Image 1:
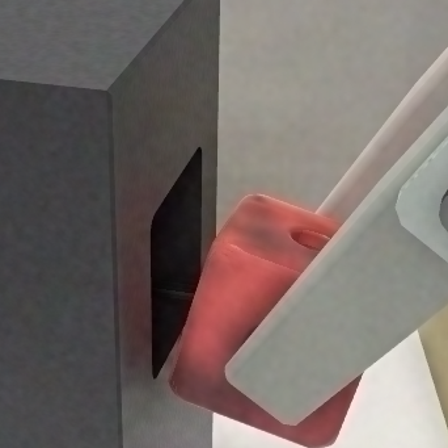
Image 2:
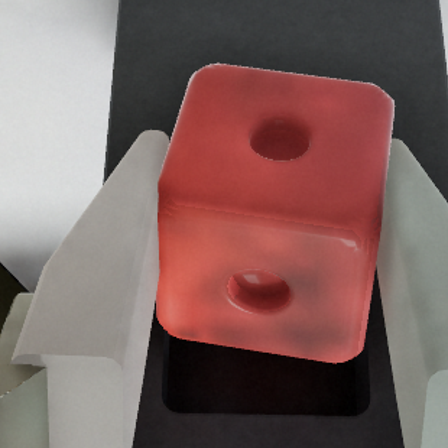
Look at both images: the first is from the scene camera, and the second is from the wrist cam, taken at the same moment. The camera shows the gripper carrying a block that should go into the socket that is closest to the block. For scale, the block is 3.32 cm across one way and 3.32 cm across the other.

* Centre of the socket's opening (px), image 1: (177, 261)
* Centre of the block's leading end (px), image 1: (204, 288)
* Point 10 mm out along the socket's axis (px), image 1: (228, 268)
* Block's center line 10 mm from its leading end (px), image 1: (253, 306)
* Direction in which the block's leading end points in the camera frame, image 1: [-0.93, -0.35, 0.09]
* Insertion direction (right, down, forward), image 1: [-0.96, -0.16, 0.24]
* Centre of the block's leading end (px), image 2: (271, 277)
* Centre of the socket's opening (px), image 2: (265, 315)
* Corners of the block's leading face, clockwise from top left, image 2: (197, 194), (375, 220), (357, 372), (156, 340)
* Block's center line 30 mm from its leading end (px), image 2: (279, 151)
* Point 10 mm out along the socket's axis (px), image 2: (268, 291)
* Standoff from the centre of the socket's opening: 5.5 mm
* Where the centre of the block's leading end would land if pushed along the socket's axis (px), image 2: (270, 291)
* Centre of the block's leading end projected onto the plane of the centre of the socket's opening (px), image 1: (176, 284)

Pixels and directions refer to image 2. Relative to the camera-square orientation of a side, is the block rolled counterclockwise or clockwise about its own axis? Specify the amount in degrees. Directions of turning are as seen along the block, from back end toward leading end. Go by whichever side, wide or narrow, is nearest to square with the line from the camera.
Clockwise, 6°

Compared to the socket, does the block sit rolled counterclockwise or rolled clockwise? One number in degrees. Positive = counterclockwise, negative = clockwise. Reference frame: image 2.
-10

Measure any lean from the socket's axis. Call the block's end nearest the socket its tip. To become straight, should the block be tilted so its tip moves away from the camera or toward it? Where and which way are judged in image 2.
It should be tilted so its tip moves away from the camera.

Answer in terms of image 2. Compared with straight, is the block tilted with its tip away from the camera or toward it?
It's tilted with its tip toward the camera.

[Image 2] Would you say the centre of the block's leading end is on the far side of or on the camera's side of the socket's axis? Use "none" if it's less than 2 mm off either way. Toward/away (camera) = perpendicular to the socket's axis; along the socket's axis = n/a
Far side

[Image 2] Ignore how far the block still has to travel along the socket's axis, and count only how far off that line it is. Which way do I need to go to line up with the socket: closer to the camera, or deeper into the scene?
Closer to the camera.

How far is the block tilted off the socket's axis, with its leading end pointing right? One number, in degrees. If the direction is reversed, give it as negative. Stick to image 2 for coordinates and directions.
+1

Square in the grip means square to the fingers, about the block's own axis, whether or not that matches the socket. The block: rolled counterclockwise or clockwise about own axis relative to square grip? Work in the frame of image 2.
Clockwise
